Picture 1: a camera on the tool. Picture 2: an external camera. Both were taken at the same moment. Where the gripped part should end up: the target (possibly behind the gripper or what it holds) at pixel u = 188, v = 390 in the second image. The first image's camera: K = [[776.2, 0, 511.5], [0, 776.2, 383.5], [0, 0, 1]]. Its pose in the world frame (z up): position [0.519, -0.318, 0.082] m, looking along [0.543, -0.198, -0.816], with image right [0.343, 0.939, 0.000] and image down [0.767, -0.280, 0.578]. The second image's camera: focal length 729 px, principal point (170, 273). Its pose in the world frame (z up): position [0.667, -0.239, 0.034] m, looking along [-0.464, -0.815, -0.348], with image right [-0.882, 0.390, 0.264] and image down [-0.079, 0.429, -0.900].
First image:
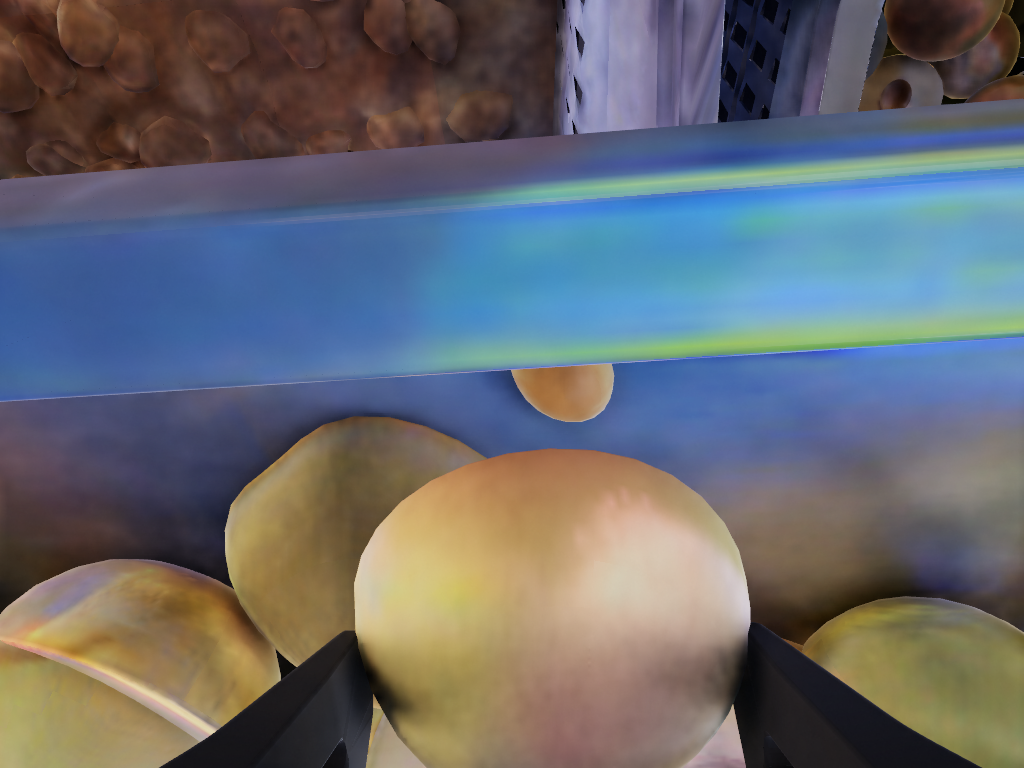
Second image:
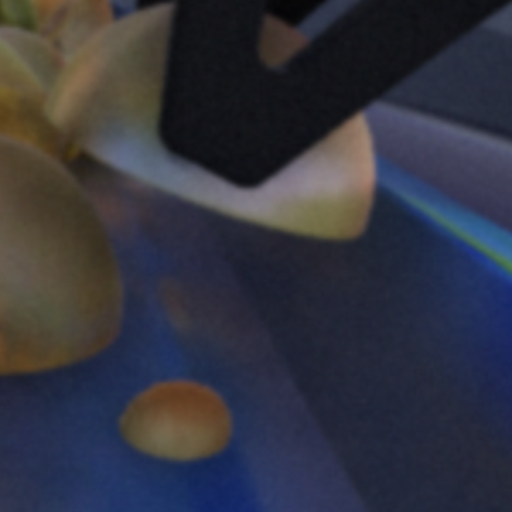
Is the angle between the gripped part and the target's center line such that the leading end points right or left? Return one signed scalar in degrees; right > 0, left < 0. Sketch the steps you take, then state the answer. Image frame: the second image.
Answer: Leading end at (203, 167)
10 mm back along its center line: (225, 110)
If it were straight, that would be at (220, 109)
The difference has a component of 4.9 px right
At about 6.13 px/mm, that's 4.9 / 6.13 = 0.8 mm
Its back end leans asin(0.8 / 10) = 5° that way, so its leading end points left
Answer: -5

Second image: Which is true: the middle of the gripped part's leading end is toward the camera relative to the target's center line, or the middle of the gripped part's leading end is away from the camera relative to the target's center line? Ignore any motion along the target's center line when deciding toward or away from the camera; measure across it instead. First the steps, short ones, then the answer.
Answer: The second image: leading end at (203, 167), target at (188, 390)
The first image: leading end at (551, 605), target at (563, 394)
Let g be the gap along the axis, d the offset away from the second image's camera, and s the offset to the right in the second image
s ≈ -9.0 mm
In the second image it looks 35.8 mm out along the axis: 0.88 g + 0.48 d + 0.02 s = 35.8
In the first image it looks -4.5 mm across the axis (right is positive): -0.95 d + 0.31 s = -4.5
Solving: g = 39.9 mm, d = 1.8 mm
Answer: Away

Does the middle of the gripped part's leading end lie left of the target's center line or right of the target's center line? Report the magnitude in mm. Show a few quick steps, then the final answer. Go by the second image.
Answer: Leading end at (203, 167), target at (188, 390)
Gap along the axis ≈ 40.0 mm
Pushed straight on, it lands at (143, 371)
Its miss has a component of 48.6 px left
Scale that way ≈ 5.4 px/mm
Offset = 48.6 / 5.4 = 9.0 mm
Answer: 9.0 mm left

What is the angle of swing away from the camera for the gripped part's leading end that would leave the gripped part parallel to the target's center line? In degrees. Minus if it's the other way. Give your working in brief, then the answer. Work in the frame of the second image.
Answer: If it were straight, the gripped part would be seen about 78° from end-on
It's seen about 80° from end-on
Its back end leans 80 - 78 = 2° away from the camera, so its leading end points toward the camera
Answer: 2
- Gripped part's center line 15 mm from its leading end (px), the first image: (555, 694)
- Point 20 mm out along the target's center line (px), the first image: (570, 468)
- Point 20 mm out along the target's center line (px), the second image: (220, 293)
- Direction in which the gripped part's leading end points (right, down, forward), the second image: [-0.34, 0.88, 0.33]
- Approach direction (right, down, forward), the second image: [-0.26, 0.90, 0.35]
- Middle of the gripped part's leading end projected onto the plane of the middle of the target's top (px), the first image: (542, 431)
